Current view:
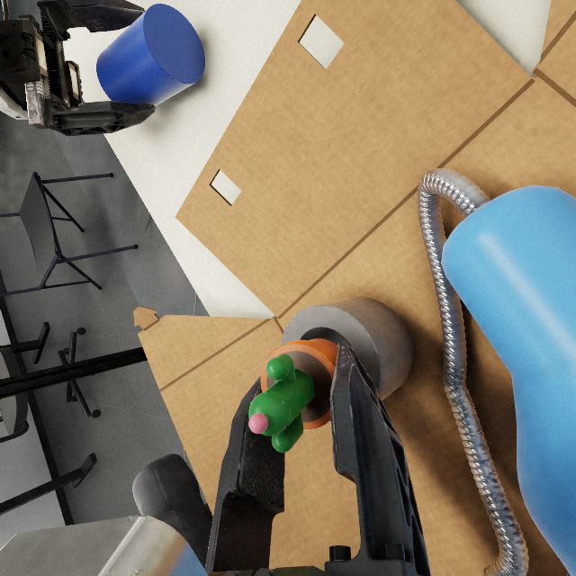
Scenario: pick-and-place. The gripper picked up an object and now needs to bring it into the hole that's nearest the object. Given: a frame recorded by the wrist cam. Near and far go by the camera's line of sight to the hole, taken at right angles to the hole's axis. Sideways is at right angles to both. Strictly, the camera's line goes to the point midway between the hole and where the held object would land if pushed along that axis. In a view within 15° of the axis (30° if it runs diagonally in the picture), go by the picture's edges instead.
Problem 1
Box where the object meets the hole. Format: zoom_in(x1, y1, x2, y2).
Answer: zoom_in(130, 270, 400, 540)
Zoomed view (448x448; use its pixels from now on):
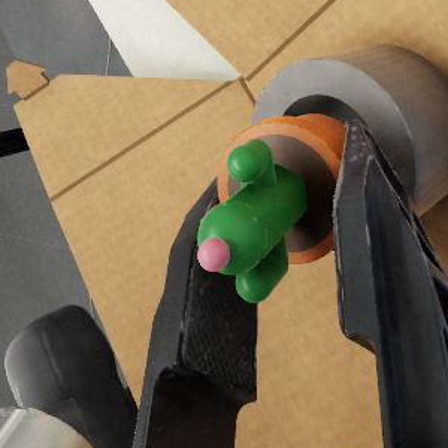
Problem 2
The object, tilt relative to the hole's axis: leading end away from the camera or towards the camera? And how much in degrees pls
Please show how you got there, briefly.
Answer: Leading end at x=318, y=159
50 mm back along its center line: x=243, y=227
If it were straight, that would be at x=191, y=219
The difference has a component of 38.2 px towards the camera
At about 3.11 px/mm, that's 38.2 / 3.11 = 12.3 mm
Its tail end leans asin(12.3 / 50) = 14° that way, so its leading end points away from the camera
Final answer: 14° away
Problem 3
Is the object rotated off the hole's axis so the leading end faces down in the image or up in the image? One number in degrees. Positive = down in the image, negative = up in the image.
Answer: -7
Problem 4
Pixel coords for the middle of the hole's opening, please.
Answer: x=324, y=155
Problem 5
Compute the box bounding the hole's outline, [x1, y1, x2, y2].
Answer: [275, 94, 380, 217]
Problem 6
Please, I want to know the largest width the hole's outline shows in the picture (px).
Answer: 128
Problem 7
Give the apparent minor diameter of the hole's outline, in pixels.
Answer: 99
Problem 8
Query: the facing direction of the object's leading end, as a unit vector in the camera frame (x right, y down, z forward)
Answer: [0.40, -0.07, 0.91]
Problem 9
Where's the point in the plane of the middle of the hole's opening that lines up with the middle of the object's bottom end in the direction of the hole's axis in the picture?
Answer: x=326, y=156
